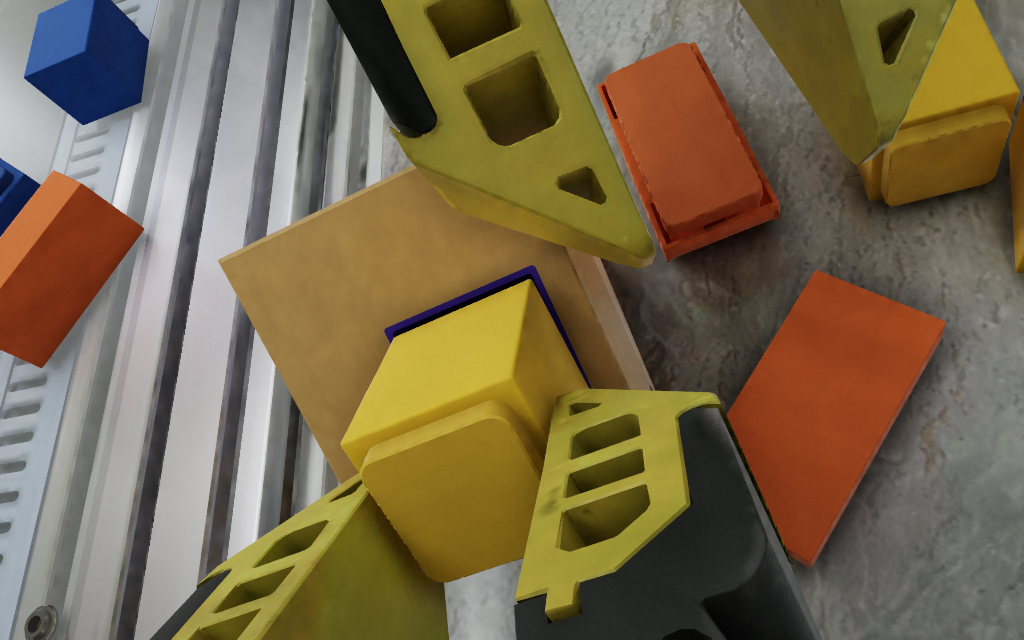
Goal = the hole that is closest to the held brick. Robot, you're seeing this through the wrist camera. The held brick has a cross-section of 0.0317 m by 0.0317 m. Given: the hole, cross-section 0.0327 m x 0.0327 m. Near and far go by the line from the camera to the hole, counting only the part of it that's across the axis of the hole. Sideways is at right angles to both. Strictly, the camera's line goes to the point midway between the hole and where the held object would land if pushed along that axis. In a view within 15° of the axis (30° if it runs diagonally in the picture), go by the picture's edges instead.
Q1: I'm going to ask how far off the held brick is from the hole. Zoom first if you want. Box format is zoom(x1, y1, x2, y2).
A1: zoom(300, 130, 700, 530)
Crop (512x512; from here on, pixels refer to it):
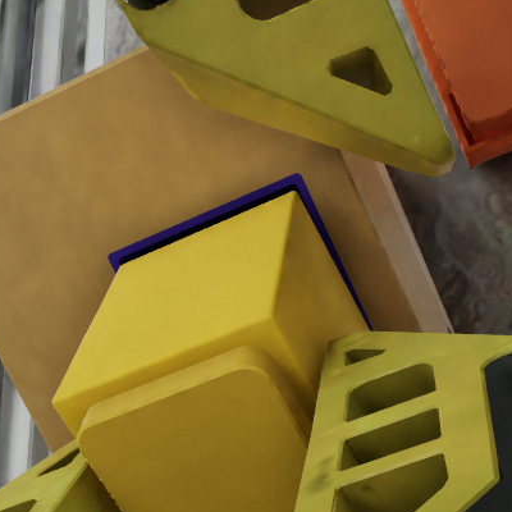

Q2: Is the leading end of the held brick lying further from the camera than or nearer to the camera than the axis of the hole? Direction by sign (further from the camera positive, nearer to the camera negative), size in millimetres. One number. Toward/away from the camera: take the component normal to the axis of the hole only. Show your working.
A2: Leading end at (251, 310), hole at (247, 310)
Gap along the axis ≈ 3.0 mm
Pushed straight in, it lands at (254, 303)
Its miss has a component of 9.1 px nearer to the camera
Scale that way ≈ 5.67 px/mm
Offset = 9.1 / 5.67 = 1.6 mm
Answer: -1.6

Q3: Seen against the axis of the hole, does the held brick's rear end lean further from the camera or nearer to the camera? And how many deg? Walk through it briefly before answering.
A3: If it were straight, the held brick would be seen about 22° from end-on
It's seen about 30° from end-on
Its rear end leans 30 - 22 = 8° further from the camera, so its leading end points nearer to the camera
Answer: 8° further

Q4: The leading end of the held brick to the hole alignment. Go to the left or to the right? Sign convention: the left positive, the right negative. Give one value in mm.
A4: 0.6

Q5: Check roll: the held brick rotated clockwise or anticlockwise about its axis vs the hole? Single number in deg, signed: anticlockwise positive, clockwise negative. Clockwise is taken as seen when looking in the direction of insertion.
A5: 0
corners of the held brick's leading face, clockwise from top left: (118, 265), (296, 189), (382, 353), (212, 417)
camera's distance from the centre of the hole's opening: 17.0 cm
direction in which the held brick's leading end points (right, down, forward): [0.10, -0.43, 0.90]
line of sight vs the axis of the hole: 22°
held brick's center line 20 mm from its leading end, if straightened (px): (228, 357)
